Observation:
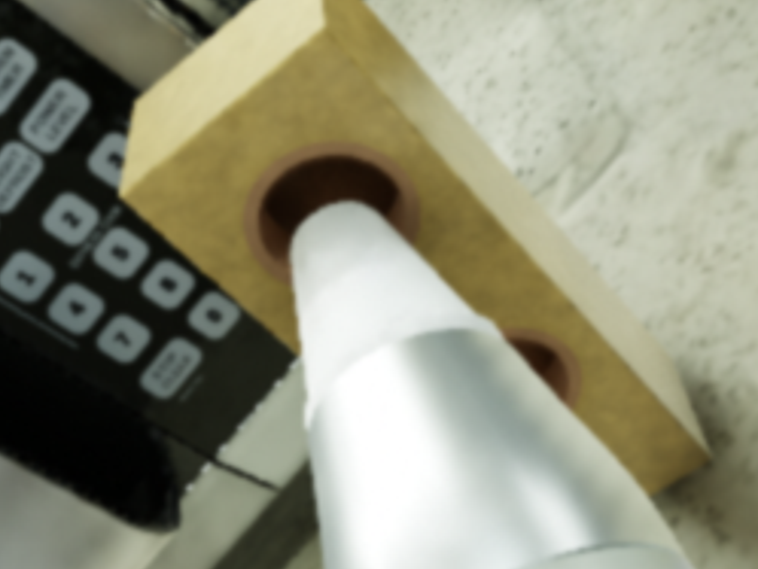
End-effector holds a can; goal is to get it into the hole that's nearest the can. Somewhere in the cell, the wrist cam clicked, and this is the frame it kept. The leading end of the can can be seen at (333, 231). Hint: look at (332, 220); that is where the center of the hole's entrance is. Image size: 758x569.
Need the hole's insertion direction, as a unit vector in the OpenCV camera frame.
[-0.10, -0.63, 0.77]
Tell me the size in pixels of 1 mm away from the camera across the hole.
4.7
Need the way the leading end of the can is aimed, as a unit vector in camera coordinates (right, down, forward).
[-0.35, -0.75, 0.56]
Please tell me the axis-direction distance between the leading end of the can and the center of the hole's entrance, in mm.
3.2
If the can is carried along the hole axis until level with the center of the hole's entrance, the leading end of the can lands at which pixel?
(333, 222)
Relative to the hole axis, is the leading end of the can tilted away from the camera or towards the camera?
towards
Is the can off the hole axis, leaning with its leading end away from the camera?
no
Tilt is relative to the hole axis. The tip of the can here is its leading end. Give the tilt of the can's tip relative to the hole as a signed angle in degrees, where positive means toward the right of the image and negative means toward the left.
-14.6°
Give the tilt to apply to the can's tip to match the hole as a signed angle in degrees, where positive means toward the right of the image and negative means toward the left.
+14.6°
